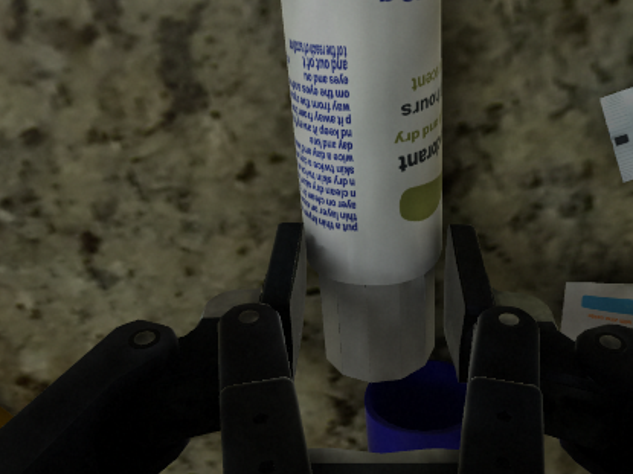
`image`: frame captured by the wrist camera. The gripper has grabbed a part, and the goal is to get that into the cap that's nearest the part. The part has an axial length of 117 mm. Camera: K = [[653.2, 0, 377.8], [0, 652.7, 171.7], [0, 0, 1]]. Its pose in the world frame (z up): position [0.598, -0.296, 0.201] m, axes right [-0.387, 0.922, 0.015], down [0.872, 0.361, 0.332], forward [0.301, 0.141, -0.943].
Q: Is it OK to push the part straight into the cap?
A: No. Tilt the part's rear end 7 degrees away from the camera, pivoting on its leading end. Move the part 13.1 mm right and 3.0 mm away from the camera. Then push it straight in.
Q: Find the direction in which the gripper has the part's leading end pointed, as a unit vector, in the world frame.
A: [0.90, 0.42, -0.12]
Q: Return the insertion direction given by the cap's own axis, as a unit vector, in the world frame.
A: [0.91, 0.42, 0.01]
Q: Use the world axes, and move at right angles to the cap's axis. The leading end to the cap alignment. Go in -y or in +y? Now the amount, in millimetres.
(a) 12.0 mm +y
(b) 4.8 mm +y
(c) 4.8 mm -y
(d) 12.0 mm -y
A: a
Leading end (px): x=379, y=342
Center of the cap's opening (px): x=423, y=393
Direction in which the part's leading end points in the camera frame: [0.04, 0.90, 0.44]
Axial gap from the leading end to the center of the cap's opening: 20.4 mm
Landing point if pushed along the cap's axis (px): x=381, y=400
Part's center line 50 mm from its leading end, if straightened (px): x=372, y=183
